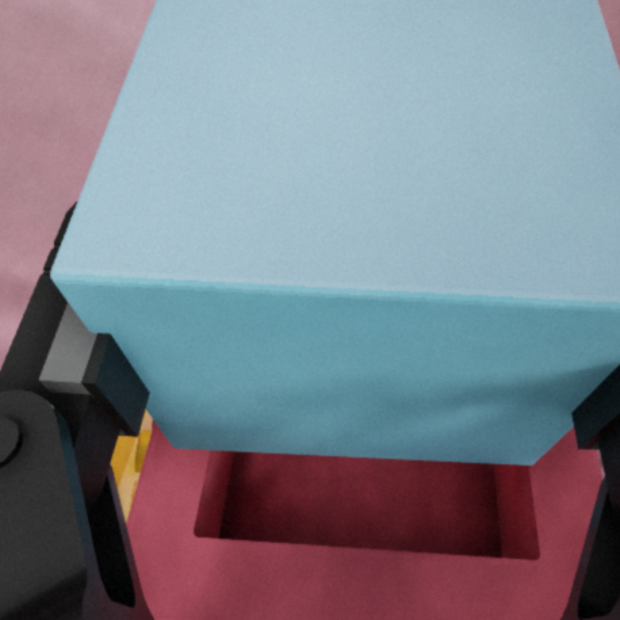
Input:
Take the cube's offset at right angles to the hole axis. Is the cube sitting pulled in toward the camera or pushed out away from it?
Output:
Pushed out away from the camera, 7.9 mm.

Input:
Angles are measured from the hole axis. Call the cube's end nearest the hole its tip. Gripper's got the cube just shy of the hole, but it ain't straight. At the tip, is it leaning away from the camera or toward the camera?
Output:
Away

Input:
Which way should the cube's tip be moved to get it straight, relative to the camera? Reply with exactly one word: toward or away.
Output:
toward

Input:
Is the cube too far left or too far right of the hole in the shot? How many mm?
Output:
Left, 5.5 mm
